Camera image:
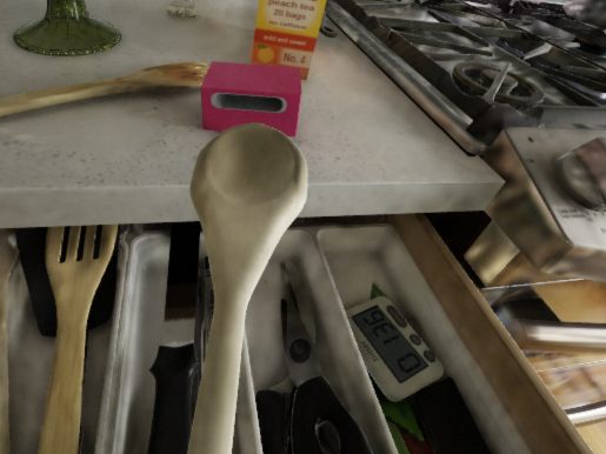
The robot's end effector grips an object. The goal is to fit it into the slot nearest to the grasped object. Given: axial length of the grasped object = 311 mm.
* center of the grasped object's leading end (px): [256, 126]
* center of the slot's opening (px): [248, 102]
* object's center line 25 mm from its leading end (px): [253, 153]
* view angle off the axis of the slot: 29°
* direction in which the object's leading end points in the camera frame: [0.08, -0.61, 0.79]
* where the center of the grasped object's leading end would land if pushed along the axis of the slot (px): [264, 68]
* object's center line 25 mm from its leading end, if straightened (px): [253, 152]
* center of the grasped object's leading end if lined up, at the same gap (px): [237, 166]

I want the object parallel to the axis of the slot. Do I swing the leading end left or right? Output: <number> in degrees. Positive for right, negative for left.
0

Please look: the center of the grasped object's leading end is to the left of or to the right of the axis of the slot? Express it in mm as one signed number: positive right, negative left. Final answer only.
7.8

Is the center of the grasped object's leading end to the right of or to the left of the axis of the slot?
right

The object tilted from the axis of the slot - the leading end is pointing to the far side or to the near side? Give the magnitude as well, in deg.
1° to the near side

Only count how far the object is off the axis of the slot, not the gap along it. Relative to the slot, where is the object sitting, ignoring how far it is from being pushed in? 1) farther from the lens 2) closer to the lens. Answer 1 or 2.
2

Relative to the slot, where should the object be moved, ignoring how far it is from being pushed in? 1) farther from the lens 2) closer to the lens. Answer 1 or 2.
1
